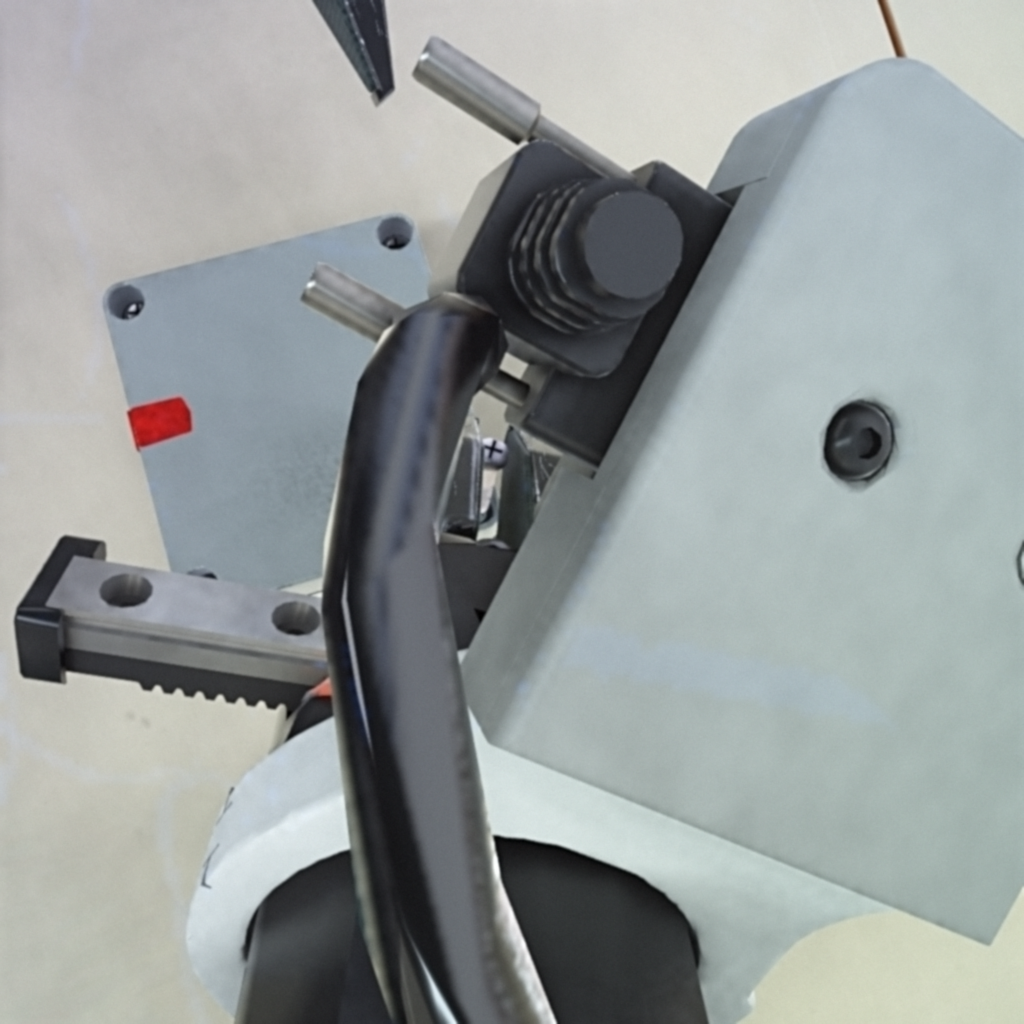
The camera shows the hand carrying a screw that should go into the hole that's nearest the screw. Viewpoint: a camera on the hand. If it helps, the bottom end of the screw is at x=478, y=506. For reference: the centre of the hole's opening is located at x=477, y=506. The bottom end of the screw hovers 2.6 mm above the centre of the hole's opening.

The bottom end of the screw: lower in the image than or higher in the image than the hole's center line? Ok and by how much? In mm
0.4 mm lower

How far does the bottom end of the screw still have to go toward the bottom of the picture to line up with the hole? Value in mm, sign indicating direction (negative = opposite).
-0.4

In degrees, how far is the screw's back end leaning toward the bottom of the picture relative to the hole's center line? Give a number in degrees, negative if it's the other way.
-20

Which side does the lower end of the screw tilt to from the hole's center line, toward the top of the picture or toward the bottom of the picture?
Down

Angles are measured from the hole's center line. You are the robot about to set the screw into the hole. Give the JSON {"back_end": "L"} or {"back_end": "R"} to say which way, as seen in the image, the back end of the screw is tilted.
{"back_end": "R"}

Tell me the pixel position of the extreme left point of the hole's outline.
x=459, y=506

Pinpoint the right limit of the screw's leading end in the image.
x=487, y=507

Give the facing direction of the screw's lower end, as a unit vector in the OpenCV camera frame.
[-0.15, 0.48, 0.87]

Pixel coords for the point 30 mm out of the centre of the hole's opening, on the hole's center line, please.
x=481, y=482

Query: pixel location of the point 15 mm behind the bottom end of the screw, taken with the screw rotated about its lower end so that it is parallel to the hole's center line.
x=480, y=495

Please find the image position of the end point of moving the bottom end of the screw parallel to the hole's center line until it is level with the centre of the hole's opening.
x=478, y=508
